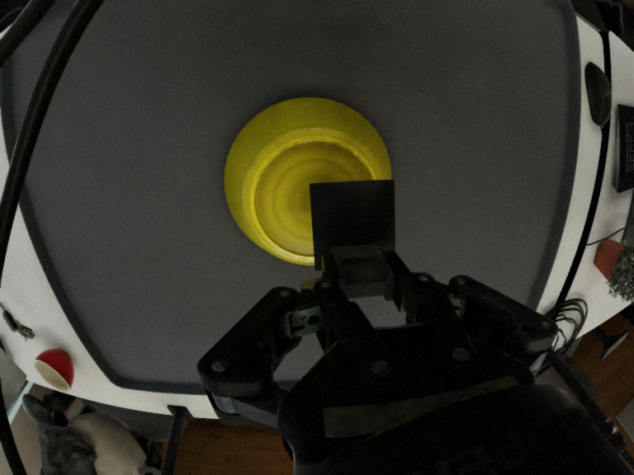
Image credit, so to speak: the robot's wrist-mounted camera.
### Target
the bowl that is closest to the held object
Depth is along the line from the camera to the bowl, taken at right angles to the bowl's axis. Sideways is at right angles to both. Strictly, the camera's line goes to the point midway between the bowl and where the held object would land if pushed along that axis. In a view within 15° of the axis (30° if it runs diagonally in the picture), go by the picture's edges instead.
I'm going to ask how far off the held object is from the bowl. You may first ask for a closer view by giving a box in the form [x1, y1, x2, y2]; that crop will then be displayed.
[230, 50, 530, 350]
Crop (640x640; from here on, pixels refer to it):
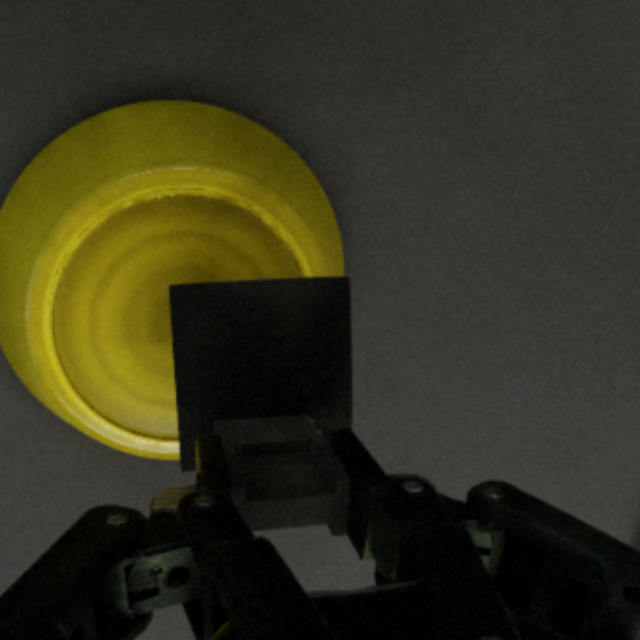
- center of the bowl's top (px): (182, 324)
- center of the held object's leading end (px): (263, 371)
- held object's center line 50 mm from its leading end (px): (294, 424)
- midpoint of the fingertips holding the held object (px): (273, 460)
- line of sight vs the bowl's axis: 19°
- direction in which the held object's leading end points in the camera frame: [-0.03, -0.31, 0.95]
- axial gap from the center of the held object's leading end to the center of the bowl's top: 40 mm
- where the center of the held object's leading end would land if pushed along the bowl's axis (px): (240, 332)
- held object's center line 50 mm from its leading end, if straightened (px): (306, 446)
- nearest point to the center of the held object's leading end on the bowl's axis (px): (195, 362)
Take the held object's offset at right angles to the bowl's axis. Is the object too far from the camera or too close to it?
Too far from the camera, by 13 mm.
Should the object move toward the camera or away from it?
toward
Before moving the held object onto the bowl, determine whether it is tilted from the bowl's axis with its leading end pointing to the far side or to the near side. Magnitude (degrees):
far side, 8°
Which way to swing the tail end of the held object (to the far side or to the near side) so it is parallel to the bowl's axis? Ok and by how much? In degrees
far side, 8°
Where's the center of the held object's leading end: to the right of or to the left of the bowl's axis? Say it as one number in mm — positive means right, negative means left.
+19
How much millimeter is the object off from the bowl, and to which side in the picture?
19 mm to the right
